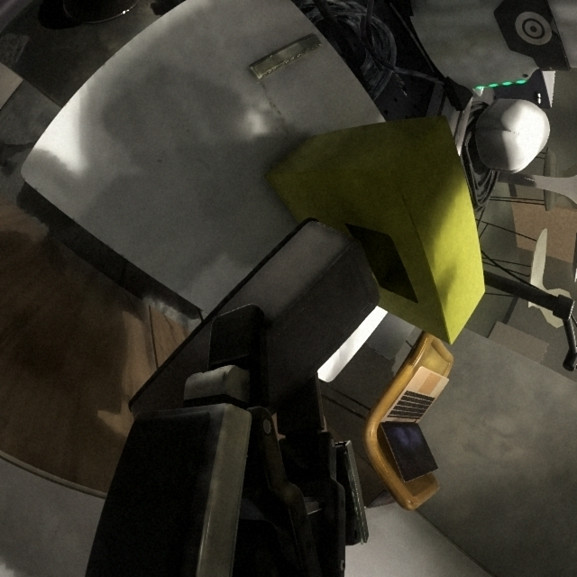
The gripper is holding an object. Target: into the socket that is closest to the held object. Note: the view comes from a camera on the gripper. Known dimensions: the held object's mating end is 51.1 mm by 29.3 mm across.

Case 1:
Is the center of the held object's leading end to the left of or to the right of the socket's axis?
Left
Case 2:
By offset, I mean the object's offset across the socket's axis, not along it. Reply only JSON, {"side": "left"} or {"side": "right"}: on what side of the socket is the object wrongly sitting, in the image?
{"side": "left"}
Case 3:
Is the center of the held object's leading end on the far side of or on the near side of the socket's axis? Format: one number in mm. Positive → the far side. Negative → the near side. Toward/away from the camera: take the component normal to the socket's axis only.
-9
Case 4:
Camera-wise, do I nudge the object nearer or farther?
farther
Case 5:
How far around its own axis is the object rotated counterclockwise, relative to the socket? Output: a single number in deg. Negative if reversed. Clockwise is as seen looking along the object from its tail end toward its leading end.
-12
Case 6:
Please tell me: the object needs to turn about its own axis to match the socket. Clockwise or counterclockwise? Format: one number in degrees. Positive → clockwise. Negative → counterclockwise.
-12
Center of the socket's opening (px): (384,265)
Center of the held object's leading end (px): (351,257)
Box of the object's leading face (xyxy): [314, 215, 383, 295]
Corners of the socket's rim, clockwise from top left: (344,222), (389,233), (419,304), (380,287)
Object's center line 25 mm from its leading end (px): (315,295)
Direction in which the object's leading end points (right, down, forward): [0.69, -0.71, 0.11]
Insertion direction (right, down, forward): [0.68, -0.72, 0.13]
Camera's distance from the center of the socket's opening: 14.8 cm
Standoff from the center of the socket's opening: 12 mm
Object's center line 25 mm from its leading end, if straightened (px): (316,295)
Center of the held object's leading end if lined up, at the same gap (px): (369,282)
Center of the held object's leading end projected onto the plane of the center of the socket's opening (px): (367,239)
